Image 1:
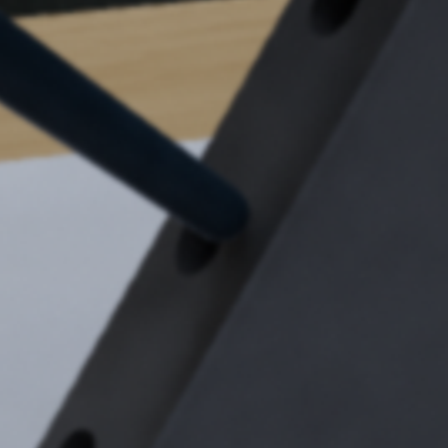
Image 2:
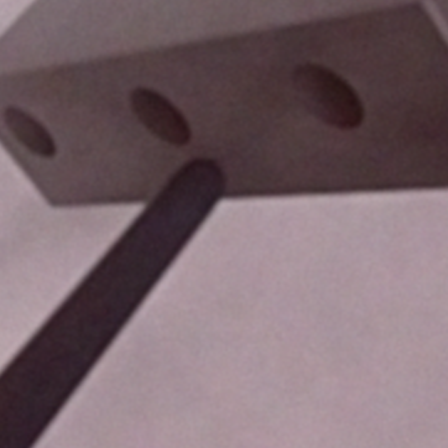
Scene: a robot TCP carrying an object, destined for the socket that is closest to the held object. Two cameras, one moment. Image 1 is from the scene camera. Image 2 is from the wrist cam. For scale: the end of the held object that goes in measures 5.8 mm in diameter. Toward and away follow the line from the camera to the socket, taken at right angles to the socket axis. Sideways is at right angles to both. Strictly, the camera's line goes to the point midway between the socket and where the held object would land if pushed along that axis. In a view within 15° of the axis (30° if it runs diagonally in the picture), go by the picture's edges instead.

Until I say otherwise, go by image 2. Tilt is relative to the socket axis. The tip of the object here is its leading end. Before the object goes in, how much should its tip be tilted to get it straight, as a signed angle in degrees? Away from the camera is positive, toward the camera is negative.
-7°

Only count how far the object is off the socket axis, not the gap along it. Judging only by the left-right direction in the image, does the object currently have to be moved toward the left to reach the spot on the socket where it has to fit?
Yes
